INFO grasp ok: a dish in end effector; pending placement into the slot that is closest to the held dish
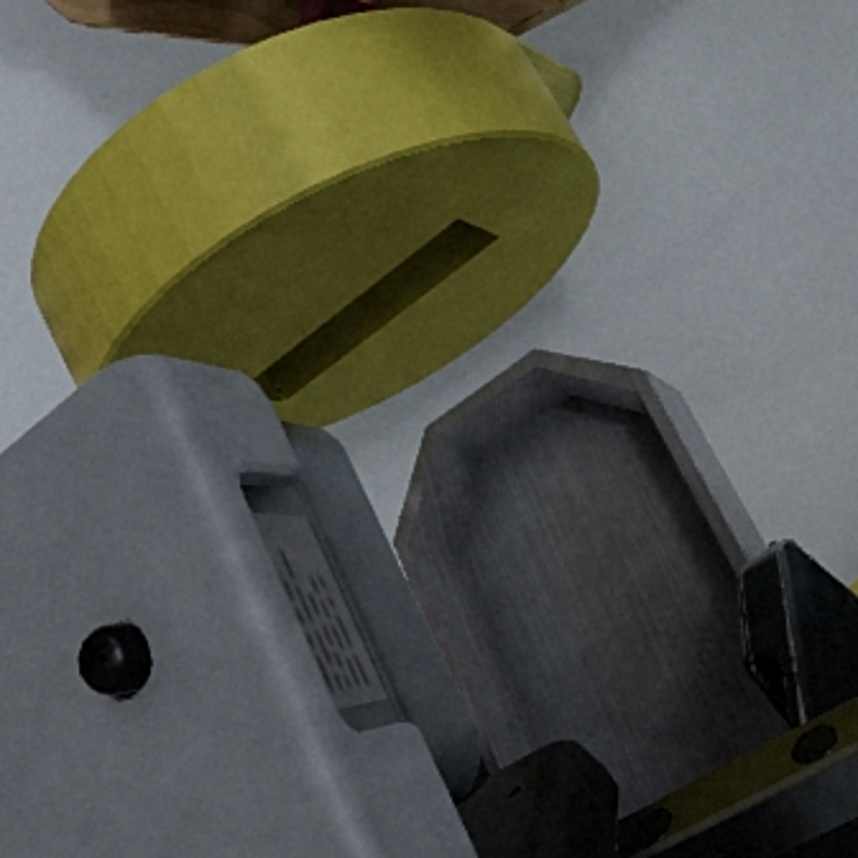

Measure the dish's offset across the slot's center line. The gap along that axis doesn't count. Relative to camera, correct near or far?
Far

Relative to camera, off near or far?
Near

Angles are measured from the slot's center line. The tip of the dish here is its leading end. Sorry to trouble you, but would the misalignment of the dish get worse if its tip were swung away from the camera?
Yes

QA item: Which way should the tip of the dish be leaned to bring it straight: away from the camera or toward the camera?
The tip should be leaned 11° toward the camera.

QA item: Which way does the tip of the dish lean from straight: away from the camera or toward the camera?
The tip leans 11° away from the camera.

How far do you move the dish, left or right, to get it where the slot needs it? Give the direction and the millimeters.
16.5 mm left

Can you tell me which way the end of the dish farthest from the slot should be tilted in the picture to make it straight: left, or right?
Right

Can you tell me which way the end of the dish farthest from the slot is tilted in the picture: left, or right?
Left
